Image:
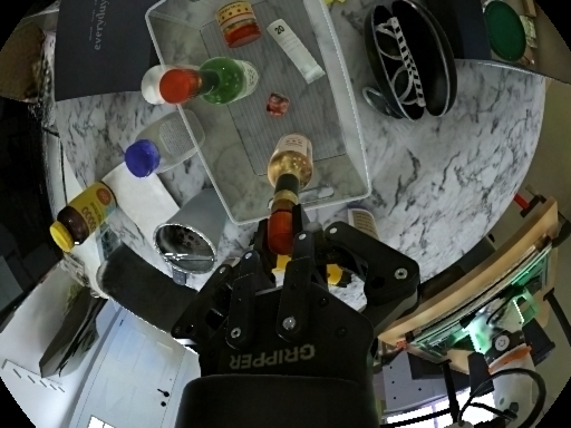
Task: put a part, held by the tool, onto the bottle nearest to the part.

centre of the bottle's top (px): (283, 218)
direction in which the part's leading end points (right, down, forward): [0.01, -0.59, 0.81]
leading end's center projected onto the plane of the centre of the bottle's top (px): (283, 222)
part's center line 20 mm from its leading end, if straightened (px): (280, 241)
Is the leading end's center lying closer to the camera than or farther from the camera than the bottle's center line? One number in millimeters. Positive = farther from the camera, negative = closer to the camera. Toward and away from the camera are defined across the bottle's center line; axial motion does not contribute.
3
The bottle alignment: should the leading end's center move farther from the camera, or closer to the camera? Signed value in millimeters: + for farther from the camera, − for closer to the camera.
-3
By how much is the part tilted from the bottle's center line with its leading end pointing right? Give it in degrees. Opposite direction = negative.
-4
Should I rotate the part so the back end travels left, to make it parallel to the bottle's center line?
yes
